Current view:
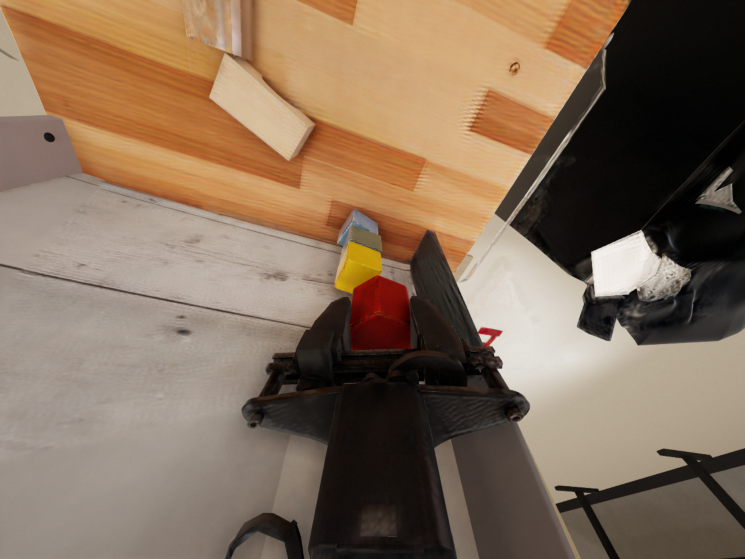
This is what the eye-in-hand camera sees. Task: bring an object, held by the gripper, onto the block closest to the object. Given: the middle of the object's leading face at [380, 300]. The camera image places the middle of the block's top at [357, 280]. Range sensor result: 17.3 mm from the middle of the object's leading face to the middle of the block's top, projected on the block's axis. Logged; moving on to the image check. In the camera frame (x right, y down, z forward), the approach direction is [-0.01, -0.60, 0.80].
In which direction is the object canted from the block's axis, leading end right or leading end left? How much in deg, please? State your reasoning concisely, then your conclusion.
Leading end at [380, 300]
30 mm back along its center line: [381, 328]
If it were straight, that would be at [382, 332]
The difference has a component of 1.4 px left
At about 1.63 px/mm, that's 1.4 / 1.63 = 0.9 mm
Its rear end leans asin(0.9 / 30) = 2° that way, so its leading end points right
Final answer: right, 2°

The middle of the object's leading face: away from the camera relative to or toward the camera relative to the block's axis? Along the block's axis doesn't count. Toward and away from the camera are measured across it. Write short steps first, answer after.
Leading end at [380, 300], block at [357, 280]
Gap along the axis ≈ 17.3 mm
Pushed straight on, it lands at [379, 285]
Its miss has a component of 4.8 px away from the camera
Scale that way ≈ 1.02 px/mm
Offset = 4.8 / 1.02 = 4.7 mm
Final answer: away

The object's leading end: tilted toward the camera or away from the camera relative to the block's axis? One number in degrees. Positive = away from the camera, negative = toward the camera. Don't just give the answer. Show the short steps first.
Leading end at [380, 300]
30 mm back along its center line: [381, 328]
If it were straight, that would be at [382, 332]
The difference has a component of 3.6 px toward the camera
At about 1.09 px/mm, that's 3.6 / 1.09 = 3.3 mm
Its rear end leans asin(3.3 / 30) = 6° that way, so its leading end points away from the camera
Final answer: +6

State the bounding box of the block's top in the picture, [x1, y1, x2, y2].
[334, 259, 381, 298]

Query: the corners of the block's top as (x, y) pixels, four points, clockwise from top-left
[346, 259], [381, 271], [367, 298], [334, 288]

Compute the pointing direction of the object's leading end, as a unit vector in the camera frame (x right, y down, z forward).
[0.02, -0.51, 0.86]
